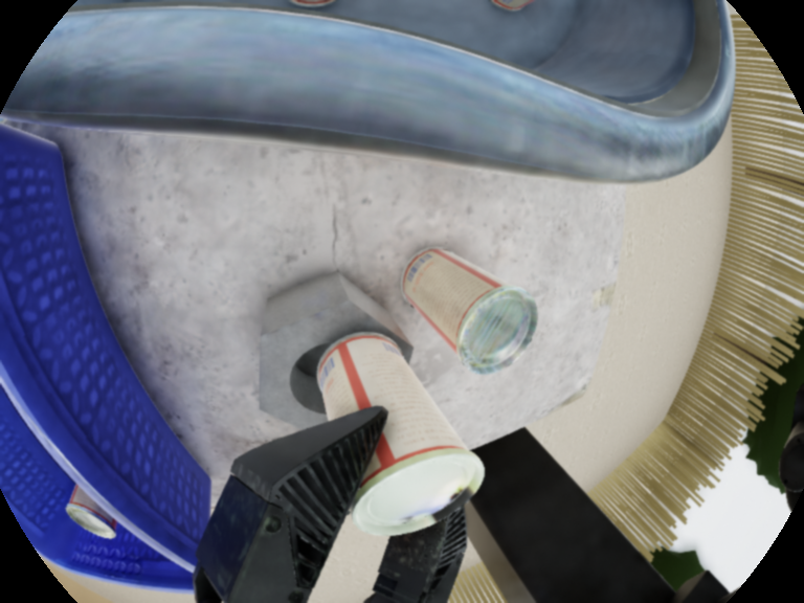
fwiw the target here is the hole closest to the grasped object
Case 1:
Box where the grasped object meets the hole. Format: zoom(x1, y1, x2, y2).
zoom(170, 233, 540, 603)
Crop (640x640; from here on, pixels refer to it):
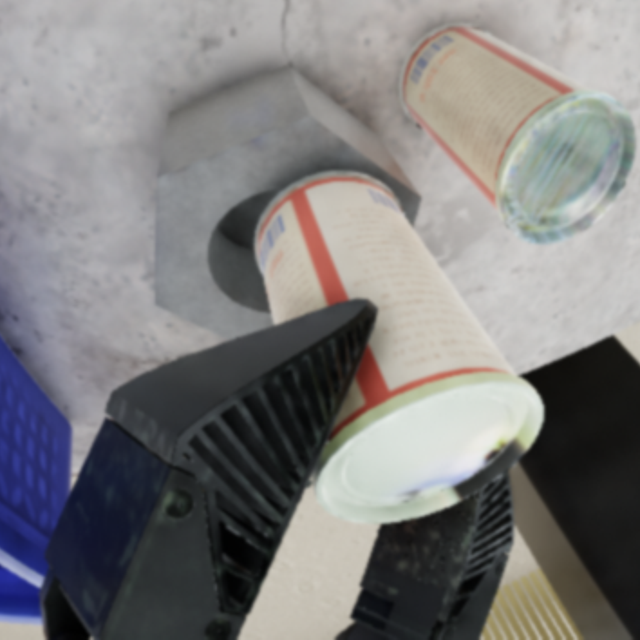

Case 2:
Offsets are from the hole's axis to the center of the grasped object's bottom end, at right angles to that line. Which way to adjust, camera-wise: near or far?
Far.

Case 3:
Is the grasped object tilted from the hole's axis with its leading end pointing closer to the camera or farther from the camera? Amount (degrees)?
Farther, 1°

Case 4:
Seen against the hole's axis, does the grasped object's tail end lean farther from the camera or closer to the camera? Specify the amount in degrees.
Closer, 1°

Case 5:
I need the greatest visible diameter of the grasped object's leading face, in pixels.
153 px

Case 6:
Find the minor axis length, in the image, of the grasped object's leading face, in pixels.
124 px

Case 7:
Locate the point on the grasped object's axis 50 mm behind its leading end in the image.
[378, 345]

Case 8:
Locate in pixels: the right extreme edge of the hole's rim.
[359, 233]

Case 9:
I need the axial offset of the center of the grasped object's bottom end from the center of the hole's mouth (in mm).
4 mm

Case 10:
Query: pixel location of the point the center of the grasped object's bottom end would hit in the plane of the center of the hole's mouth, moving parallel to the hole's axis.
[328, 232]

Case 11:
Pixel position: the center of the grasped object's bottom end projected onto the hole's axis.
[287, 263]

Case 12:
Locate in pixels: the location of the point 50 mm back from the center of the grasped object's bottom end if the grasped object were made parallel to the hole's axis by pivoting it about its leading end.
[375, 348]

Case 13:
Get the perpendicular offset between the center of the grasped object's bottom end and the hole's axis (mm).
17 mm
